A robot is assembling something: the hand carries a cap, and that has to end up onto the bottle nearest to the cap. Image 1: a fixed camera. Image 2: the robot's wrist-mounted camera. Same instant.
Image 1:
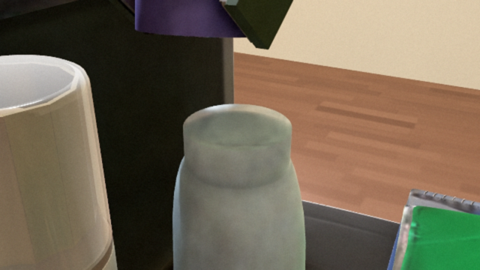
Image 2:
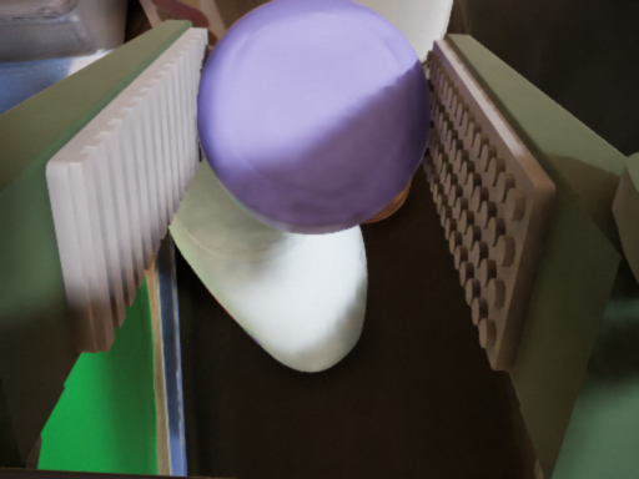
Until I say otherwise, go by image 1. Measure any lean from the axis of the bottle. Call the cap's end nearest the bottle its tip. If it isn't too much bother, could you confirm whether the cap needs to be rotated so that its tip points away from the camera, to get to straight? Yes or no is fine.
Yes
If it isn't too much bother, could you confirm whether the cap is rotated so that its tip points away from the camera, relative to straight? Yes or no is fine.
No
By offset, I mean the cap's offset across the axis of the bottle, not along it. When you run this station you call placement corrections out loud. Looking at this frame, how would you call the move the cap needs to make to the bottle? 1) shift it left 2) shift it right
2
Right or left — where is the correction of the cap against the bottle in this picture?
Right
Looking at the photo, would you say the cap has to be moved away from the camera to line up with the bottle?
No
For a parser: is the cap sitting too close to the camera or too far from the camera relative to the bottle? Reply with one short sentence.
It is too far from the camera.
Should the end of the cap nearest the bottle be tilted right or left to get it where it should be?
right
